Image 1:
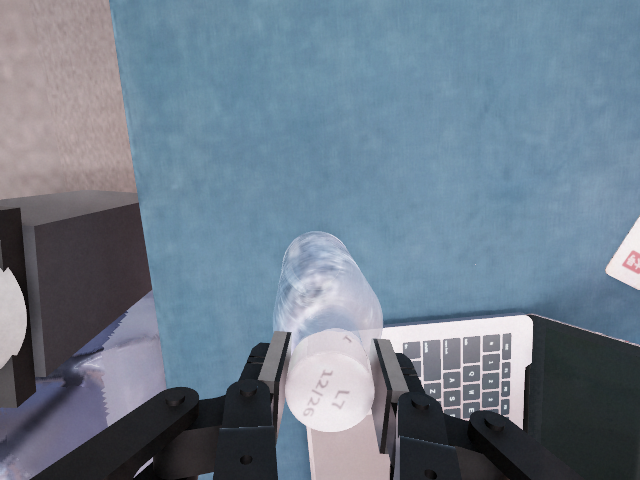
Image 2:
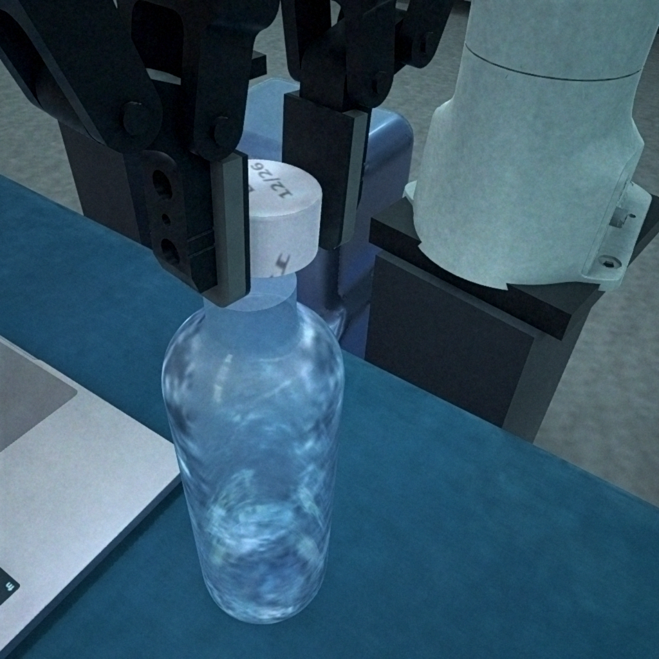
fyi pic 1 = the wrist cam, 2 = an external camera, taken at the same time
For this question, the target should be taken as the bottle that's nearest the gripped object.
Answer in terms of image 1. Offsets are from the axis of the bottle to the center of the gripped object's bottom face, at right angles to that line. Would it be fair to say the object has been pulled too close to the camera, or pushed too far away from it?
pulled
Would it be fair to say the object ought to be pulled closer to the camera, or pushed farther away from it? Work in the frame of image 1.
pushed
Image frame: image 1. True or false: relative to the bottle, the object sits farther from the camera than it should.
False
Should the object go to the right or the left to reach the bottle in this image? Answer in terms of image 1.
The right
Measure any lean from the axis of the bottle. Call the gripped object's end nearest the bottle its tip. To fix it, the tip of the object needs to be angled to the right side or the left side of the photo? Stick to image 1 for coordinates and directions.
It needs to be angled to the left side.
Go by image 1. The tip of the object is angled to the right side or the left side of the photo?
It is angled to the right side.
